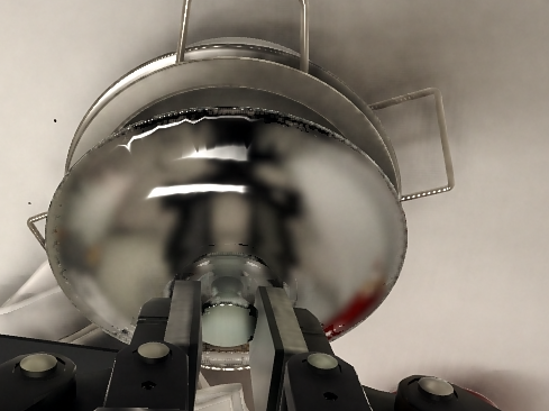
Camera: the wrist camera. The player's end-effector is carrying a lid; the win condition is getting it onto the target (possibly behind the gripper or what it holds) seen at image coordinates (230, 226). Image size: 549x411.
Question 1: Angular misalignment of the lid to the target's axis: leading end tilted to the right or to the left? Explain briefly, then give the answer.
Leading end at (227, 263)
20 mm back along its center line: (226, 322)
If it were straight, that would be at (223, 314)
The difference has a component of 4.2 px to the right
At about 4.07 px/mm, that's 4.2 / 4.07 = 1.0 mm
Its tail end leans asin(1.0 / 20) = 3° that way, so its leading end points to the left
Answer: left

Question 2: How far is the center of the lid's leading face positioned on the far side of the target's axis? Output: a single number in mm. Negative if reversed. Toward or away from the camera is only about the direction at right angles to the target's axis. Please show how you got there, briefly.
Leading end at (227, 263), target at (230, 226)
Gap along the axis ≈ 16.4 mm
Pushed straight on, it lands at (230, 230)
Its miss has a component of 4.0 px further from the camera
Scale that way ≈ 2.78 px/mm
Offset = 4.0 / 2.78 = 1.4 mm
Answer: 1.4

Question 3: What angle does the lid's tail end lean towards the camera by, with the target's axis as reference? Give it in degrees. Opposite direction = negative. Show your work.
If it were straight, the lid would be seen about 38° from end-on
It's seen about 46° from end-on
Its tail end leans 46 - 38 = 8° further from the camera, so its leading end points nearer to the camera
Answer: -8

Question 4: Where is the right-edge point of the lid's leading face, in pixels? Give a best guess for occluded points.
(400, 271)

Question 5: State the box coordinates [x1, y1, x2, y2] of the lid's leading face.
[45, 105, 406, 363]

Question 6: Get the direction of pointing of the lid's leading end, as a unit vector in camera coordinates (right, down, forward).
[-0.01, -0.70, 0.72]

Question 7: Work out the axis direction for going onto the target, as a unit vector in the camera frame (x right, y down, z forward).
[0.03, -0.59, 0.81]

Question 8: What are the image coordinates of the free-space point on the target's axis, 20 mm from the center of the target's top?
(227, 267)
